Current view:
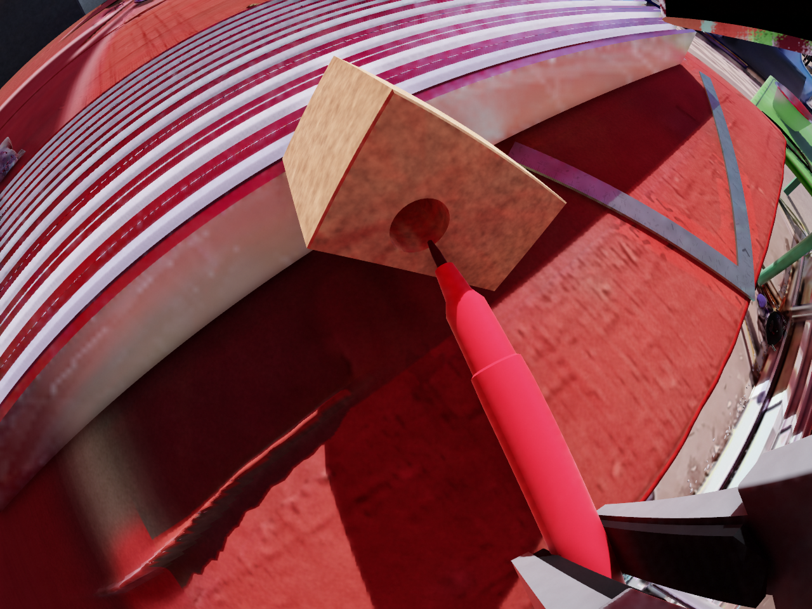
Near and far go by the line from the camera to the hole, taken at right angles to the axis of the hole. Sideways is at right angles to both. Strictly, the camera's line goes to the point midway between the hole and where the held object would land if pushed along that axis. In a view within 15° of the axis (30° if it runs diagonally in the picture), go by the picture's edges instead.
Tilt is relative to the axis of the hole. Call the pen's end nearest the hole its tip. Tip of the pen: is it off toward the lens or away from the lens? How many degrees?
Toward the lens, 14°
